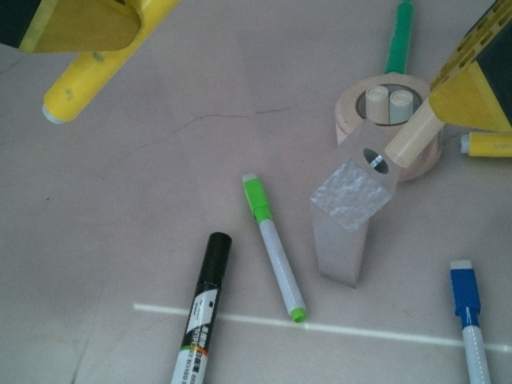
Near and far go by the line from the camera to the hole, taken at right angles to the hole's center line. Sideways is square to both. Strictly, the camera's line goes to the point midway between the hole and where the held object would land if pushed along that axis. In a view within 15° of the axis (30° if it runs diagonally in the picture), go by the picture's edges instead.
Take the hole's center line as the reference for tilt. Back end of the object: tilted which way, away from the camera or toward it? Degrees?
Away from the camera, 5°
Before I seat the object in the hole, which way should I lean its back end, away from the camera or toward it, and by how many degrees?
Toward the camera, by 5 degrees.
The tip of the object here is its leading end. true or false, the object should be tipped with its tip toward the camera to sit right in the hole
false
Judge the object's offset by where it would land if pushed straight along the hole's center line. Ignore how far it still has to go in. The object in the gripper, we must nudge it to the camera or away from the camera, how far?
To the camera, 3.4 mm.
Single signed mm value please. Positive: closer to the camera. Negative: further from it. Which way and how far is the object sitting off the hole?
-3.4
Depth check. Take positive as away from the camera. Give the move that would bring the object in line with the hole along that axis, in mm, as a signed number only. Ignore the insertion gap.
-3.4
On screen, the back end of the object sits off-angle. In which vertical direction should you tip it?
Down
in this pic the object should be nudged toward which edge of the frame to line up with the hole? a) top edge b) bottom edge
a
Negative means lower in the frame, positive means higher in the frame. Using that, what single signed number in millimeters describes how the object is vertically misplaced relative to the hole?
-6.0 mm
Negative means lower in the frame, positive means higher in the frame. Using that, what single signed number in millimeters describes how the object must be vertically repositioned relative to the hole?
+6.0 mm
